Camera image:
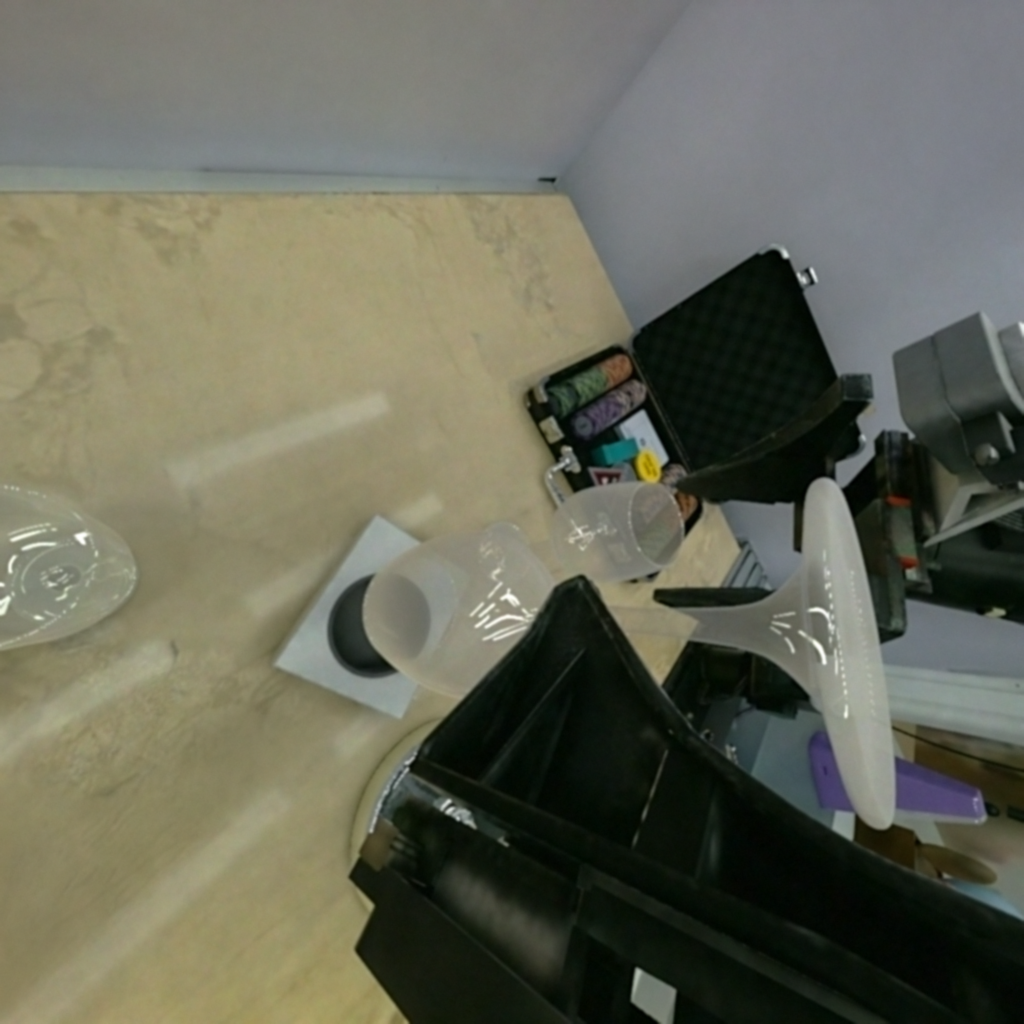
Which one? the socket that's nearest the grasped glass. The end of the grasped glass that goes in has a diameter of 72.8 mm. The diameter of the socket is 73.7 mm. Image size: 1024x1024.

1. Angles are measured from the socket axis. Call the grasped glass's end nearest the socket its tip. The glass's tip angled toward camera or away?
toward

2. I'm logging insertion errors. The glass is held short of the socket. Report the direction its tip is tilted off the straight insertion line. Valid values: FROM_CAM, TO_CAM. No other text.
TO_CAM

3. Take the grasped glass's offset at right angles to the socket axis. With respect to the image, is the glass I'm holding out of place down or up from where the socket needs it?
up

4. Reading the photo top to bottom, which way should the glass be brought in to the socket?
Toward the bottom

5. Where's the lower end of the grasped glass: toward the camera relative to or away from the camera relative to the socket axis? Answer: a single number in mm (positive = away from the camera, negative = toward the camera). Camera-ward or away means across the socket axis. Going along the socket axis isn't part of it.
-10.9

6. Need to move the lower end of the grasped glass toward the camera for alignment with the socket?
No
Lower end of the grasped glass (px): (414, 606)
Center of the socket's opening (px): (382, 623)
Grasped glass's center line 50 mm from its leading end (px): (465, 609)
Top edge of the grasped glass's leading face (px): (422, 554)
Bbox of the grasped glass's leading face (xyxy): [362, 553, 457, 662]
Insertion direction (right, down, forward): [-0.56, 0.19, 0.81]
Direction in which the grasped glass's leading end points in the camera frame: [-0.69, 0.15, 0.71]

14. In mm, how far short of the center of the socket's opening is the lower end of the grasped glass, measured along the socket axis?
Unclear at this size: about 73 to 108 mm. A closer look would settle it.
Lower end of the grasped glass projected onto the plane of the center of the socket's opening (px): (371, 605)
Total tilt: 9°
